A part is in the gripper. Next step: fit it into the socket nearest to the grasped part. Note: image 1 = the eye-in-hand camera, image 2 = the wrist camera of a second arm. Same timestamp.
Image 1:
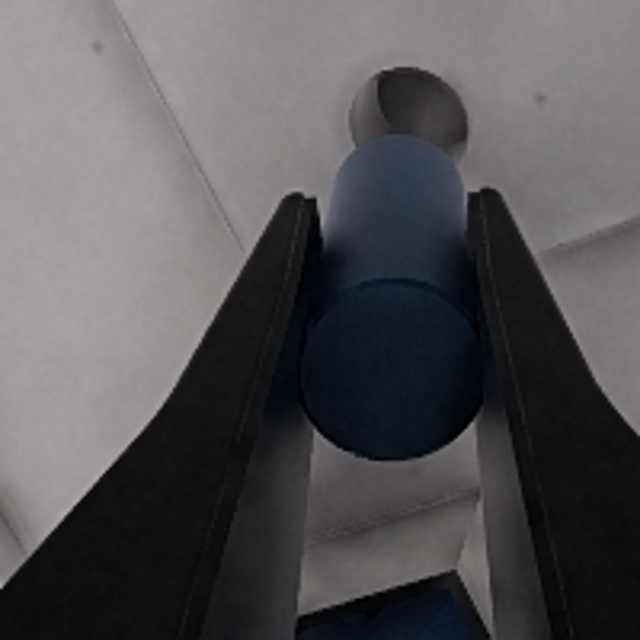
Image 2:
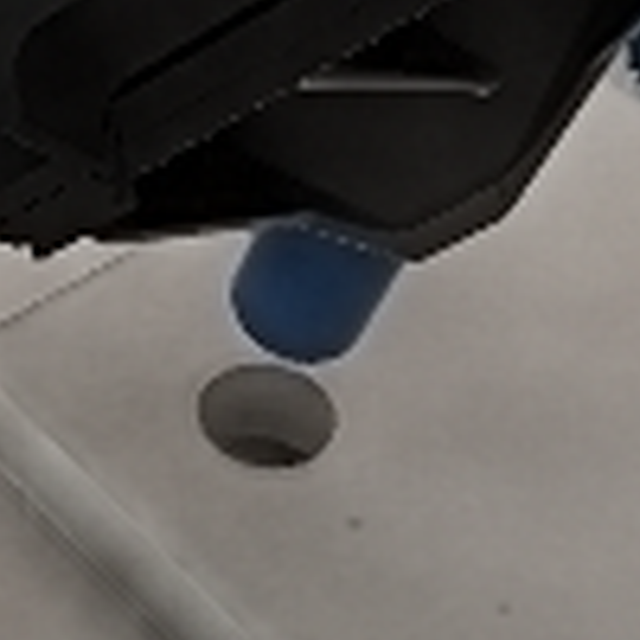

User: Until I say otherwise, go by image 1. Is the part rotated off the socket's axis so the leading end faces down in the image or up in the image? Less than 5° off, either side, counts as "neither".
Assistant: Down

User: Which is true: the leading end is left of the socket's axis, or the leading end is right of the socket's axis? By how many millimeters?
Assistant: Right, 5.1 mm

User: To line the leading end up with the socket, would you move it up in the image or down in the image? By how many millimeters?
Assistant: Up, 0.1 mm

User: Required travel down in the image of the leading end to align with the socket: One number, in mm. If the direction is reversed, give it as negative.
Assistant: -0.1

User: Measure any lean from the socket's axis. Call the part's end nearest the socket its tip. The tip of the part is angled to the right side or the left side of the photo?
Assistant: It is angled to the left side.

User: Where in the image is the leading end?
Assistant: (398, 198)

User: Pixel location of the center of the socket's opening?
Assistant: (408, 126)

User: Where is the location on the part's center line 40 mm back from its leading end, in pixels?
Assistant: (394, 328)

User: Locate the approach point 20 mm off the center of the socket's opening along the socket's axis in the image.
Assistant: (367, 181)

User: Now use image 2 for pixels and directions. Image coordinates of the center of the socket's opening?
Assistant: (266, 413)

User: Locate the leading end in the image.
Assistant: (297, 304)

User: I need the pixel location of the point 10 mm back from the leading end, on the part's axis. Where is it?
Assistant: (322, 258)

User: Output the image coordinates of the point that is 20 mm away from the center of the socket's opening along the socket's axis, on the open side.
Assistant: (281, 299)

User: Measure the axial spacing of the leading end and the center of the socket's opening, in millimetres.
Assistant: 24.4 mm

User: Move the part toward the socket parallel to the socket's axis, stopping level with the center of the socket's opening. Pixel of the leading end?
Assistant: (278, 445)

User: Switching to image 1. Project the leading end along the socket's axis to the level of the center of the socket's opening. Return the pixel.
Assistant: (444, 129)

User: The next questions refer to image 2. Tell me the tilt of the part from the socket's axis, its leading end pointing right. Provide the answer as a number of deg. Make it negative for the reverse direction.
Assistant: -11.6
